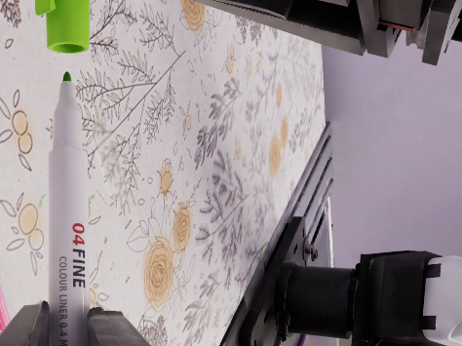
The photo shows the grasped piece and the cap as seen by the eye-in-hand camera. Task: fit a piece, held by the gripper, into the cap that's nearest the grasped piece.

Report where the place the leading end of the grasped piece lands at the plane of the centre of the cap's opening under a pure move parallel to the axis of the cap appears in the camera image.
(66,51)
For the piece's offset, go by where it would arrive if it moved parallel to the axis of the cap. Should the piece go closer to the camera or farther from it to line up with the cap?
Closer
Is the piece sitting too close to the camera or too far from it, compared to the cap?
Too far
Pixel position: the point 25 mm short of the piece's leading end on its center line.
(67,159)
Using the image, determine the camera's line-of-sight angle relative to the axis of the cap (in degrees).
77
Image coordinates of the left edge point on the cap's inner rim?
(52,47)
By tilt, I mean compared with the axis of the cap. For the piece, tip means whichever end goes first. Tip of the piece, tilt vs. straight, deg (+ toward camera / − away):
-19°
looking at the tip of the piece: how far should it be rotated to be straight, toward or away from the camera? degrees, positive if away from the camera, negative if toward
-19°
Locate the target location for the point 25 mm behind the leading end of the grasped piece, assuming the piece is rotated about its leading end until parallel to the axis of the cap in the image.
(67,166)
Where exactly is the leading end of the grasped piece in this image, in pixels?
(67,71)
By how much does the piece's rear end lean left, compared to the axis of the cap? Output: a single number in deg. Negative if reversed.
0
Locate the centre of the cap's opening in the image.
(68,48)
